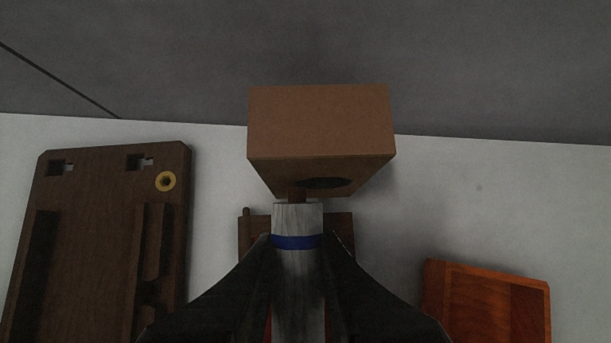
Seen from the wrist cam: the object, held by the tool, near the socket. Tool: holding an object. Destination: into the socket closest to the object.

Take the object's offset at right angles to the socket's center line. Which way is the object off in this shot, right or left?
It's off to the left.

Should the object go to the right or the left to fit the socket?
It should go to the right.

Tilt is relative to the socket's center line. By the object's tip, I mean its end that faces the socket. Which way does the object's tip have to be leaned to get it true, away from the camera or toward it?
Away
